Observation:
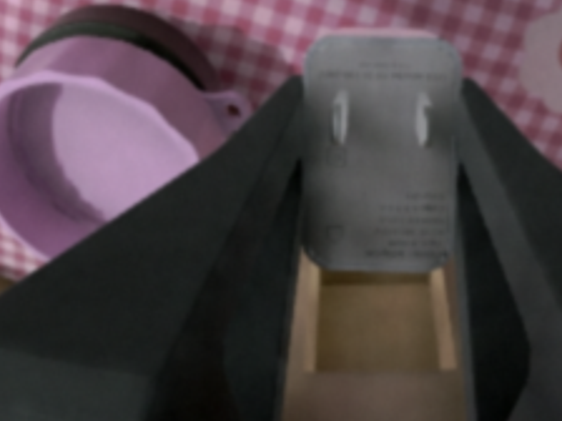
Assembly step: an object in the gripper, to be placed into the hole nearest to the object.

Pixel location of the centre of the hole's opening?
(377, 286)
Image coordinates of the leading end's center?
(378, 231)
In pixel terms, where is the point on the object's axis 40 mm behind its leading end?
(383, 33)
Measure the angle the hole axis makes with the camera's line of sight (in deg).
44°
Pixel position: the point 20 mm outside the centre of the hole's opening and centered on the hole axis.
(377, 217)
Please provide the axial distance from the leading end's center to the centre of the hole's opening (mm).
16.3 mm
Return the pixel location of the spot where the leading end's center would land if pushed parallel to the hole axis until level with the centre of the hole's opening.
(377, 286)
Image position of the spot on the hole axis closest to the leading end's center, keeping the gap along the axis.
(377, 231)
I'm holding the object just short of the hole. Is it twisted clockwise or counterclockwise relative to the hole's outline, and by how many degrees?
Clockwise, 2 degrees.
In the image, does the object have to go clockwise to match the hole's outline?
No.
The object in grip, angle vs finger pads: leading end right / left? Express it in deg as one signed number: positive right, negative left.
0
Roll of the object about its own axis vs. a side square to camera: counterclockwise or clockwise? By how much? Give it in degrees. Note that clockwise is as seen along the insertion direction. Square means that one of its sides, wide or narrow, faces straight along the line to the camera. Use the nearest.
0°
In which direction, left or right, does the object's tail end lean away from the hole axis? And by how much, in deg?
right, 1°
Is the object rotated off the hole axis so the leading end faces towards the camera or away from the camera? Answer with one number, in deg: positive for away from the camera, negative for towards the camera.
-22
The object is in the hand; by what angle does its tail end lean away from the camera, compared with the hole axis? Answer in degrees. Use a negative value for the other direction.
22
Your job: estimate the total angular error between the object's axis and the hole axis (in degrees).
22°
